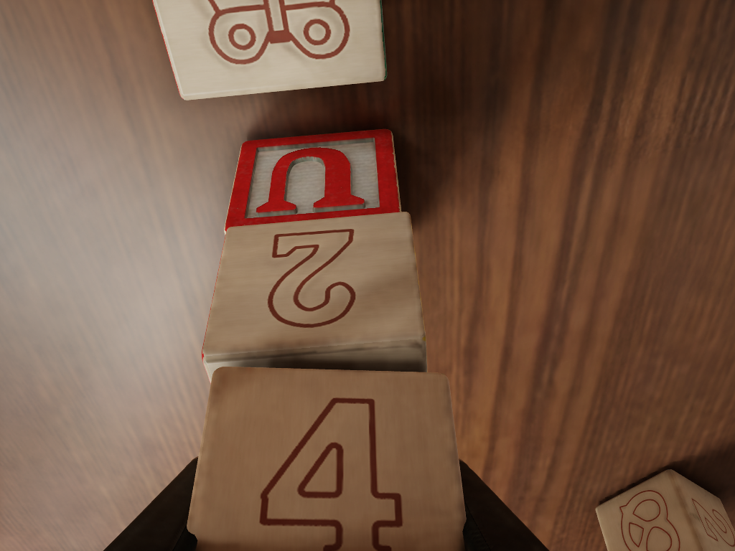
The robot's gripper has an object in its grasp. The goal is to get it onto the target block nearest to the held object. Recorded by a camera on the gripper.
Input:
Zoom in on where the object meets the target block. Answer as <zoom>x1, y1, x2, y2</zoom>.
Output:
<zoom>140, 171, 520, 551</zoom>
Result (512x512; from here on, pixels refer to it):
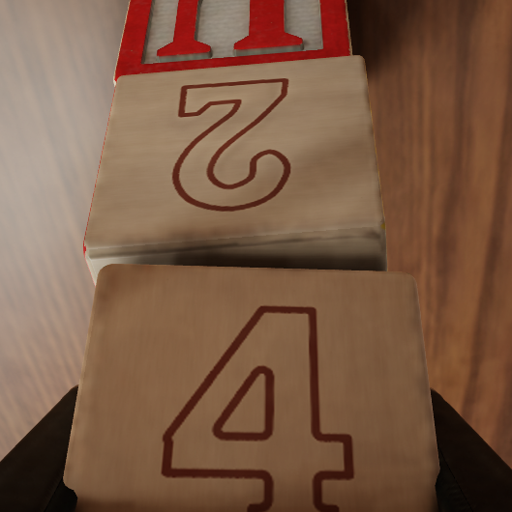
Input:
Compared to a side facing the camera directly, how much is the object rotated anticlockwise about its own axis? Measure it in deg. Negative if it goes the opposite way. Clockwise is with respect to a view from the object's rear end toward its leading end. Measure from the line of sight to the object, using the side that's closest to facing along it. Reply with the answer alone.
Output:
-1
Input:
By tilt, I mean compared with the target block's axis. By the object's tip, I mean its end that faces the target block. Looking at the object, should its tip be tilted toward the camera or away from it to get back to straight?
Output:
away
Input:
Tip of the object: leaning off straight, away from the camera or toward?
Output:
Toward
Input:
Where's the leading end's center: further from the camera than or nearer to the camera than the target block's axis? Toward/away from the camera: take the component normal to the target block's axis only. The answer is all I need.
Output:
nearer
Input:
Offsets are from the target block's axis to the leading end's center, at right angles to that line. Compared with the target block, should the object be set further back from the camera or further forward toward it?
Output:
Further back
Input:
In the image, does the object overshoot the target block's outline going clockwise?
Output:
Yes.
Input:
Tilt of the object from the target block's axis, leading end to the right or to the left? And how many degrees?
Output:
0°
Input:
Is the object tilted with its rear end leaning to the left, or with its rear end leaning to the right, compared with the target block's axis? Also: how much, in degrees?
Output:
0°
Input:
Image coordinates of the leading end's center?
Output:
[254, 351]
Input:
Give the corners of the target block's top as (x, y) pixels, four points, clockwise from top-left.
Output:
[77, 250], [387, 225], [395, 398], [139, 417]
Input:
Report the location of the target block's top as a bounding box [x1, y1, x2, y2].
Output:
[77, 225, 395, 417]
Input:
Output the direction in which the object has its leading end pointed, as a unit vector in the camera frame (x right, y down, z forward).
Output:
[-0.02, -0.71, 0.70]
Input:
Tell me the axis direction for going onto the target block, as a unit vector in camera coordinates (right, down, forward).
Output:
[-0.03, -0.66, 0.75]
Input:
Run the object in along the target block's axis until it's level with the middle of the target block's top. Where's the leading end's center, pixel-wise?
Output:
[254, 322]
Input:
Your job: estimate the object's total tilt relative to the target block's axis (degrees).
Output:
4°
